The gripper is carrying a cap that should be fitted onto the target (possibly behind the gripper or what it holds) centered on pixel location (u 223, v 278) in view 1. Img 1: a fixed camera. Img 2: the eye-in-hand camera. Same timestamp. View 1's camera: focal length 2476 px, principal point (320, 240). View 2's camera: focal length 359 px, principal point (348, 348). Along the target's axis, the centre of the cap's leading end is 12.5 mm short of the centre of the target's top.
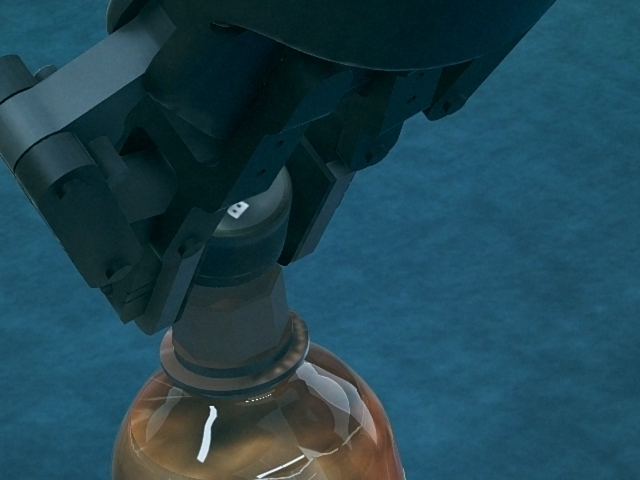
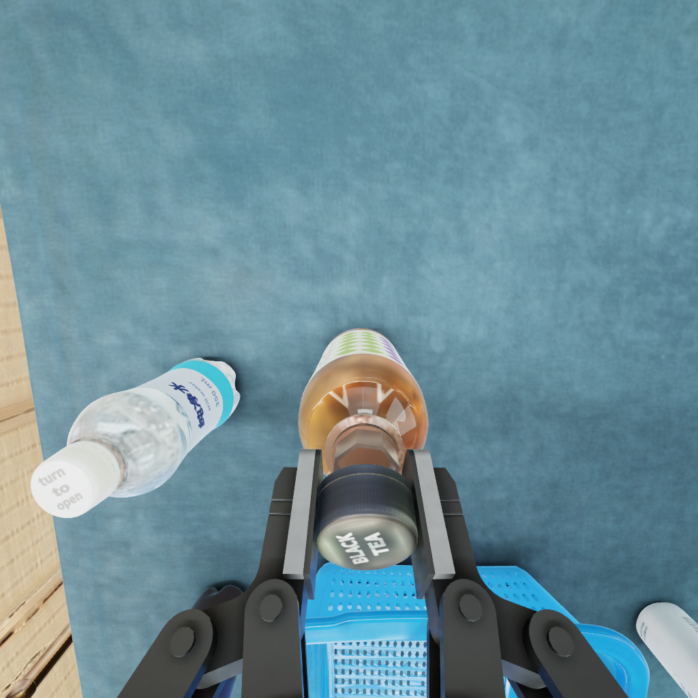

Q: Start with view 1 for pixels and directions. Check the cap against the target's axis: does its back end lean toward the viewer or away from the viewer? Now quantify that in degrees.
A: 19° toward
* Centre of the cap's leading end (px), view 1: (212, 230)
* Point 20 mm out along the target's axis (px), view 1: (210, 199)
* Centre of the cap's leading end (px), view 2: (364, 495)
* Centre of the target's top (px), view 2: (365, 475)
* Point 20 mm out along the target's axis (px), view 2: (367, 509)
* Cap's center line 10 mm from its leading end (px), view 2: (365, 524)
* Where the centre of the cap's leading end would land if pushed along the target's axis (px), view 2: (363, 474)
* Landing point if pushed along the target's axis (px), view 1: (220, 279)
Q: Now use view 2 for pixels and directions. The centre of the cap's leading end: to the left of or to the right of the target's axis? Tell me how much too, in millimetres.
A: 0.6 mm left
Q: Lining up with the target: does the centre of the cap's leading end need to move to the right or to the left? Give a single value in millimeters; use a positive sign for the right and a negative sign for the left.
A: +0.6
